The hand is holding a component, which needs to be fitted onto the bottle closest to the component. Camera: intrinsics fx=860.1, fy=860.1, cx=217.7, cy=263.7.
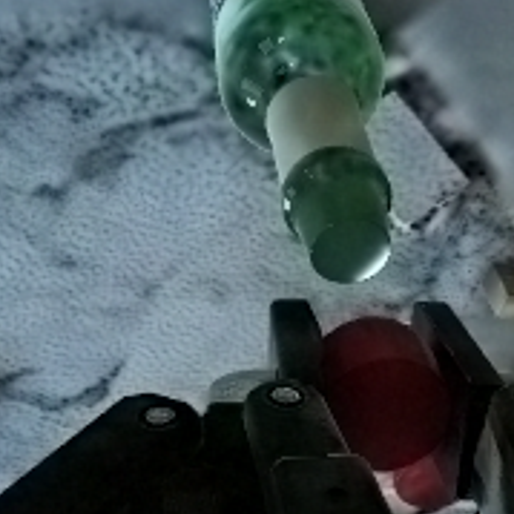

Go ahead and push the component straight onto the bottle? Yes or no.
No. Tilt the component's rear end 13 deg away from the viewer, pivoting on its leading end. Move the component 2.4 mm to the right. Then slide it straight on.
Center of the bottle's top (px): (350, 252)
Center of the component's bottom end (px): (369, 371)
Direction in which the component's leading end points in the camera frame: [0.00, -0.43, 0.90]
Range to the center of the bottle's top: 18.7 cm
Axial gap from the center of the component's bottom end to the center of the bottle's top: 34.4 mm
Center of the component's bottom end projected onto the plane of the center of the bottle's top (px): (340, 256)
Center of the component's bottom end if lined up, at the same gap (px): (381, 366)
